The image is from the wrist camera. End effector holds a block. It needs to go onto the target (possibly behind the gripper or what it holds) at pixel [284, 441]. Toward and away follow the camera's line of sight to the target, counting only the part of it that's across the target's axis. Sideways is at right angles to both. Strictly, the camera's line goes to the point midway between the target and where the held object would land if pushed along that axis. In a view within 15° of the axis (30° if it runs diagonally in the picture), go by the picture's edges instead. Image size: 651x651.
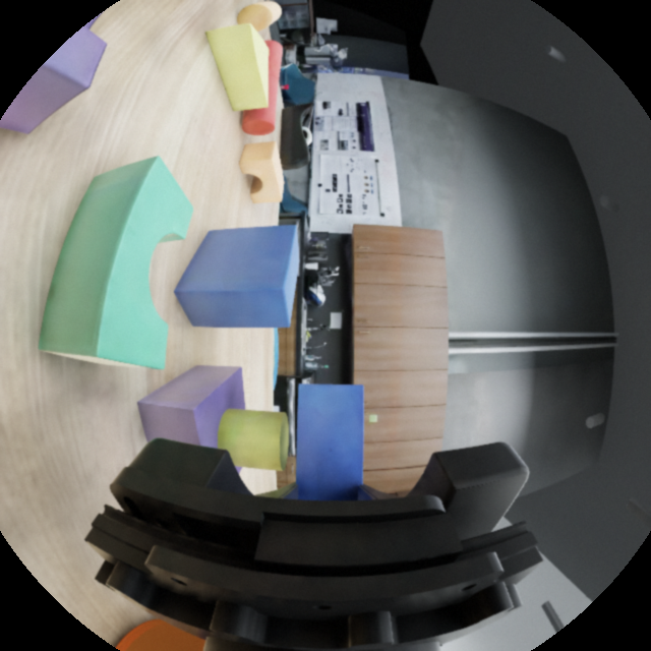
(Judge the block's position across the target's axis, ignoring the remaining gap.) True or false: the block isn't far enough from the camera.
False

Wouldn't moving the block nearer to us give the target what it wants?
Yes

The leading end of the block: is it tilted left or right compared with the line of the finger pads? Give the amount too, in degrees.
90° left

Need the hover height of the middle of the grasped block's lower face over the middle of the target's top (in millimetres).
10

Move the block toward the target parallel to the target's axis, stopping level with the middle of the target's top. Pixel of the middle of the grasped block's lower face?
(287, 442)

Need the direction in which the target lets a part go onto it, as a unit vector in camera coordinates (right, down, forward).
[-1.00, -0.01, 0.01]

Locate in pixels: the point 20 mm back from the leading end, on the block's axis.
(332, 443)

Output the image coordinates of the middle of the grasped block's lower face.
(302, 443)

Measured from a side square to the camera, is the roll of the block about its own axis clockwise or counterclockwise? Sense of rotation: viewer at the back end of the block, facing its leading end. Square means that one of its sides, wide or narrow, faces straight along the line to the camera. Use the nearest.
Counterclockwise

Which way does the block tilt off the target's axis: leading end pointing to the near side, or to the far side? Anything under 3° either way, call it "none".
none

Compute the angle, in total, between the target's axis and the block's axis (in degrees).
1
